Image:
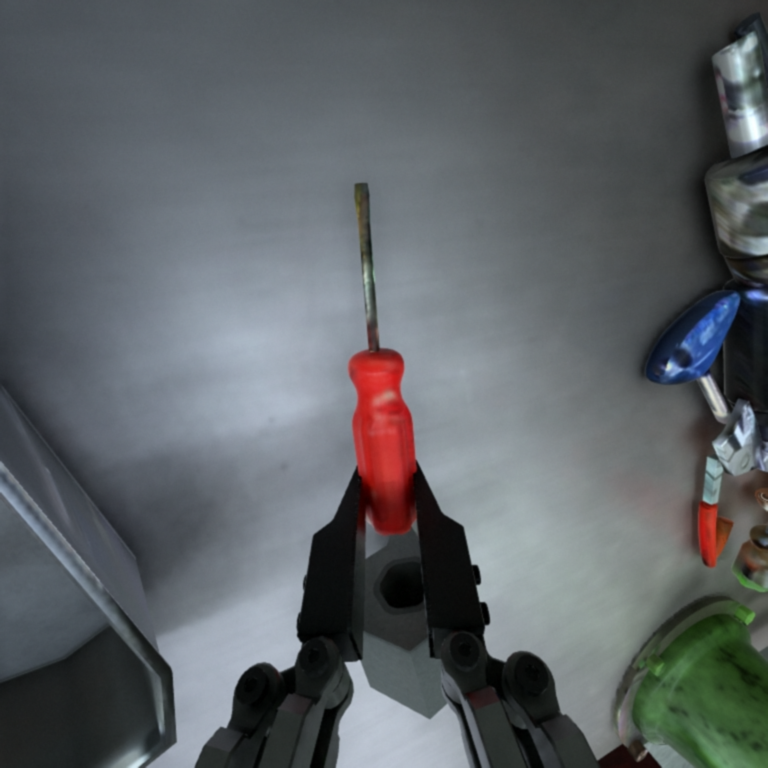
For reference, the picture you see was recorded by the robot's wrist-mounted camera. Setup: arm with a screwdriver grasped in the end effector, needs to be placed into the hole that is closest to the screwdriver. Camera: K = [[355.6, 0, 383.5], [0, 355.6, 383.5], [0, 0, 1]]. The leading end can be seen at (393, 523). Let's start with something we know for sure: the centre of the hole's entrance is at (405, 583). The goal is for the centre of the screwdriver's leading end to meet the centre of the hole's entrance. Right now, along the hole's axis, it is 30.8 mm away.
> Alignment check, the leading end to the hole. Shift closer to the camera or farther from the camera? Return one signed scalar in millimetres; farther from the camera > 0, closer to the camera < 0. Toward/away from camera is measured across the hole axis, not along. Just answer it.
-0.2
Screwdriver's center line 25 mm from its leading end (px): (387, 466)
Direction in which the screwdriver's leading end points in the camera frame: [0.10, 0.94, 0.32]
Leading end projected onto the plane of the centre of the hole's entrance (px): (409, 581)
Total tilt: 8°
